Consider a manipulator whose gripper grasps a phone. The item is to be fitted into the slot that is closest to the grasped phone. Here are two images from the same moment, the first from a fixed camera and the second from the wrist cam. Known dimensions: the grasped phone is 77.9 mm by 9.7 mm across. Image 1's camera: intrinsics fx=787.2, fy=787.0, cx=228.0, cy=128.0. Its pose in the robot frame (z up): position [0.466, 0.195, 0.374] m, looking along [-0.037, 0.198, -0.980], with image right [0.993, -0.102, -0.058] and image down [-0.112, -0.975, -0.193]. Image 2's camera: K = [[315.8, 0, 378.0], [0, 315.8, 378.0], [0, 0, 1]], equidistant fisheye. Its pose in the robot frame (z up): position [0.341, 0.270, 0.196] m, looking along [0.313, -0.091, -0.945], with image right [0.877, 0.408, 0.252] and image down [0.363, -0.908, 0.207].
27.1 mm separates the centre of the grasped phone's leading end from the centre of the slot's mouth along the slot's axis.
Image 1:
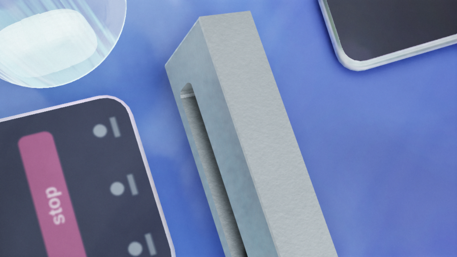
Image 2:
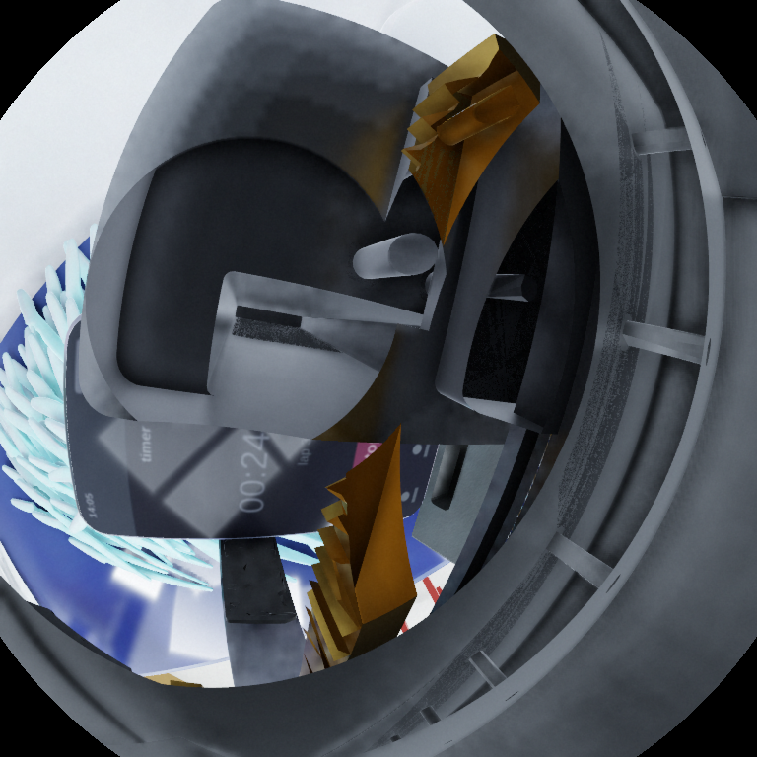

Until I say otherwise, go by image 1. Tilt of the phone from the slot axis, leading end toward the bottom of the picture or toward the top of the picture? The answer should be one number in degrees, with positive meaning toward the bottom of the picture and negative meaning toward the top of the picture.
-2.9
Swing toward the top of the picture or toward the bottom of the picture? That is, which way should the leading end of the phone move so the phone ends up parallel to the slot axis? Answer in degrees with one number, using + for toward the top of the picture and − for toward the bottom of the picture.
-2.9
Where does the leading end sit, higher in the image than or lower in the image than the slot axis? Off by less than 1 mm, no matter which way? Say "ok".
Higher
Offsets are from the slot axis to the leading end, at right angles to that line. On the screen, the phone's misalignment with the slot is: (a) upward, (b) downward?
(a) upward
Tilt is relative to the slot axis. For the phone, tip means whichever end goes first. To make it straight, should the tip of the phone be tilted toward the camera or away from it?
The tip should be tilted 10.6° away from the camera.
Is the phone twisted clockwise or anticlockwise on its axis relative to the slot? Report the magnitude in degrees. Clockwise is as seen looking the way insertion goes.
Clockwise, 0.5°
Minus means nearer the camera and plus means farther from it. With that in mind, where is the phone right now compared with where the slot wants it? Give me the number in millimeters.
-2 mm
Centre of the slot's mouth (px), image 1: (213,177)
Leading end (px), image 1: (152,181)
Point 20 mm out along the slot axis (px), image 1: (169,186)
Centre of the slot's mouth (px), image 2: (457,443)
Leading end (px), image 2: (433,444)
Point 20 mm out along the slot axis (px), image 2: (436,446)
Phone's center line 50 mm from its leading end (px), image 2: (340,446)
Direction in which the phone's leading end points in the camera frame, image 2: [0.83, 0.10, 0.55]
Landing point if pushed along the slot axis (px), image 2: (462,439)
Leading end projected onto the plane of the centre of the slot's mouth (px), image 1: (213,168)
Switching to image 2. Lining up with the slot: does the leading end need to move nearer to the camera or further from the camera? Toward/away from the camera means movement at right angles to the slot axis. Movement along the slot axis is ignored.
Further
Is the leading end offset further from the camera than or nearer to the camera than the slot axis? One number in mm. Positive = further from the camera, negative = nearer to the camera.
-4
